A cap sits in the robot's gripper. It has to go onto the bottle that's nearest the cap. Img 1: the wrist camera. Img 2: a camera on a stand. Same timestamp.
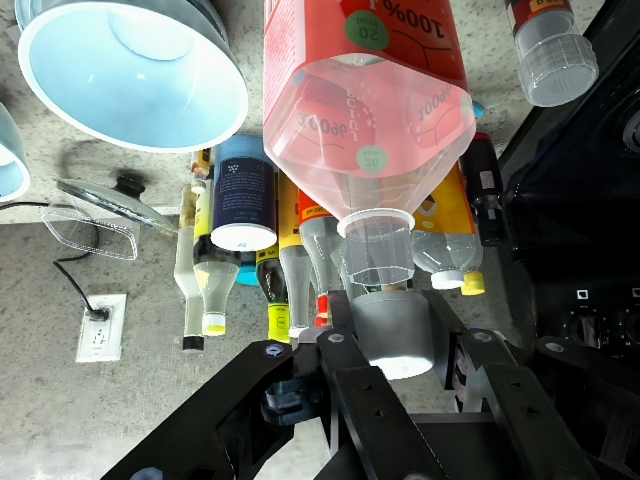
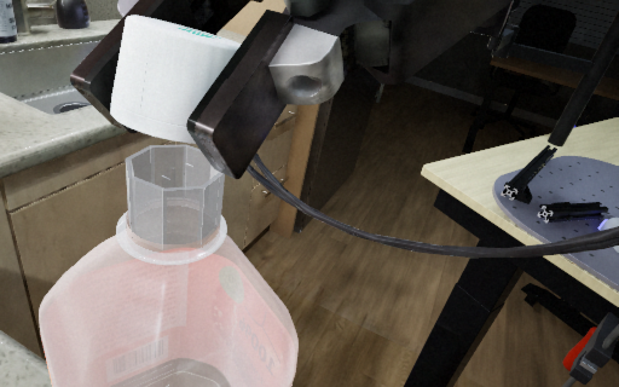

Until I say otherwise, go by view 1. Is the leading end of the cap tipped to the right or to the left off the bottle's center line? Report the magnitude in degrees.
Left, 1°

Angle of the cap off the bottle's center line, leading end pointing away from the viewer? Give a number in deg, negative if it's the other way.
11

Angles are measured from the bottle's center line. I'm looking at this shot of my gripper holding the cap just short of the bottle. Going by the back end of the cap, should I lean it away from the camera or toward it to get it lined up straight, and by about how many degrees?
Away from the camera, 11°
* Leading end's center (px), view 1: [385, 308]
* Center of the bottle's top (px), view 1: [381, 276]
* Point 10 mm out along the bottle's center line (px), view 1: [383, 301]
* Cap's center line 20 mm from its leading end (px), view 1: [392, 359]
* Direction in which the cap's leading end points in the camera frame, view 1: [-0.04, -0.83, 0.55]
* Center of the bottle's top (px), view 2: [175, 165]
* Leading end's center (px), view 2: [177, 123]
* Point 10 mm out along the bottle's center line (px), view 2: [176, 133]
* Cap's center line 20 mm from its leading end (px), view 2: [190, 46]
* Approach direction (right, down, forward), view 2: [-0.19, 0.83, 0.52]
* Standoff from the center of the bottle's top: 12.8 mm
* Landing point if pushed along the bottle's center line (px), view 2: [176, 165]
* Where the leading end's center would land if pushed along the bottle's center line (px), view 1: [381, 276]
